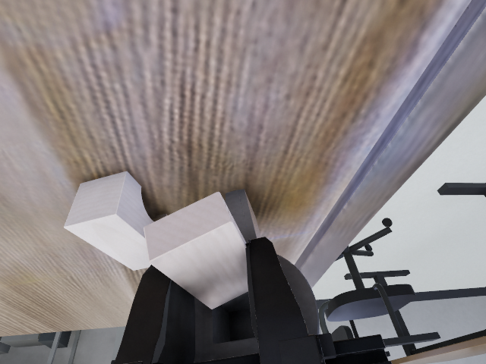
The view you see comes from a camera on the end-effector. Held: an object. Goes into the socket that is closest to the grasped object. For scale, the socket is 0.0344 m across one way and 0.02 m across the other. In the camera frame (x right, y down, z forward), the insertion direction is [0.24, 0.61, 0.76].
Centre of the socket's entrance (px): [247, 314]
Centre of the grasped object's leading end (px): [233, 282]
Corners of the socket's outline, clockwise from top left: [211, 298], [279, 285], [287, 332], [212, 344]
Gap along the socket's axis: 2.0 mm
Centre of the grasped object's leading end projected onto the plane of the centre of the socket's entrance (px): [234, 283]
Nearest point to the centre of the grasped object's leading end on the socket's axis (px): [246, 313]
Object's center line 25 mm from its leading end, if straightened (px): [218, 264]
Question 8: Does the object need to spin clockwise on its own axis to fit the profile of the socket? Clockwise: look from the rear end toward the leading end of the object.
Yes
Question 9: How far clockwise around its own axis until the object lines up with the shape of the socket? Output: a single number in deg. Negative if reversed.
16.2
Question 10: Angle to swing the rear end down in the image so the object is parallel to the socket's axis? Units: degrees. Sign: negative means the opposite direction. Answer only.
0.3
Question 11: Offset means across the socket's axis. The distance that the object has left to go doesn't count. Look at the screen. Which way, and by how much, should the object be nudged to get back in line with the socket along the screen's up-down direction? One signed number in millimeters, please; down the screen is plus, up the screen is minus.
+14.3 mm
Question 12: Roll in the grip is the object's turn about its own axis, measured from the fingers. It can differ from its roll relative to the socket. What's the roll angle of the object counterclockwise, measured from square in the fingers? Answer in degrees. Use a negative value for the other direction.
16.2
